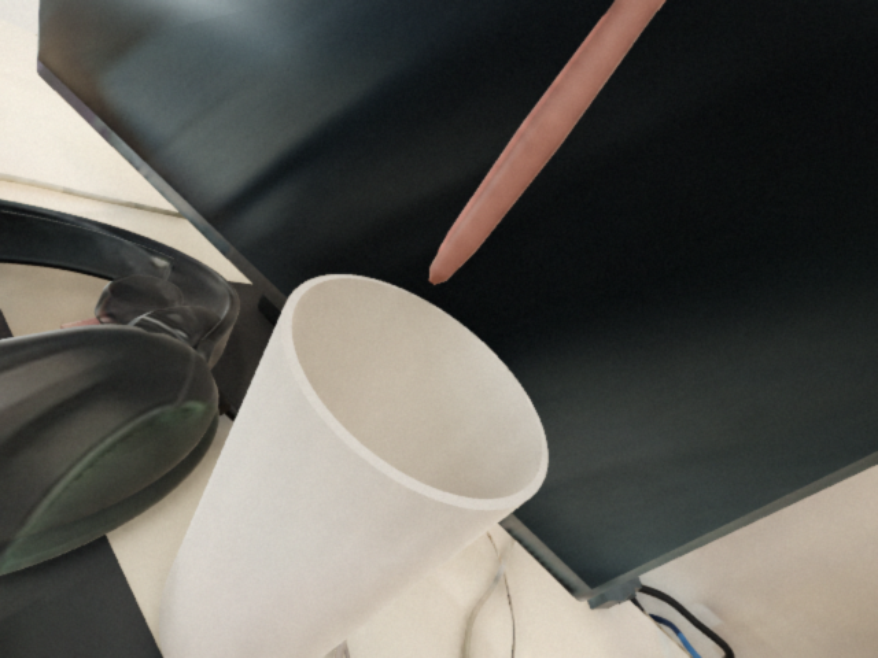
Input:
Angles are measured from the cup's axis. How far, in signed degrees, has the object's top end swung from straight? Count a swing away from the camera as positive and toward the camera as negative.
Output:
+9°
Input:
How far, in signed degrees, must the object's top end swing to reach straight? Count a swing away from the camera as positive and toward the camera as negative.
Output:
-9°
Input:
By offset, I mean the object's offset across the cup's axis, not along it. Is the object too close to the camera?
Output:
No.
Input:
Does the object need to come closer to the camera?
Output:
Yes.
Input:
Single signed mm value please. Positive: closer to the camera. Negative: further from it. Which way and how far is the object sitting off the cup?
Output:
-14.9
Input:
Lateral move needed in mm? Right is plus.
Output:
12.1 mm
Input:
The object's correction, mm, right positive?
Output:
12.1 mm
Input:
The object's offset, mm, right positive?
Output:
-12.1 mm
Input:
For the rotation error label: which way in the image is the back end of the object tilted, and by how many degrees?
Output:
Right, 2°
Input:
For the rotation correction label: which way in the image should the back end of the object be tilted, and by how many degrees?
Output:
Left, 2°
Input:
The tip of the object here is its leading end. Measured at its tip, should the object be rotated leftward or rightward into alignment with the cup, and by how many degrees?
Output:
Rightward, 2°
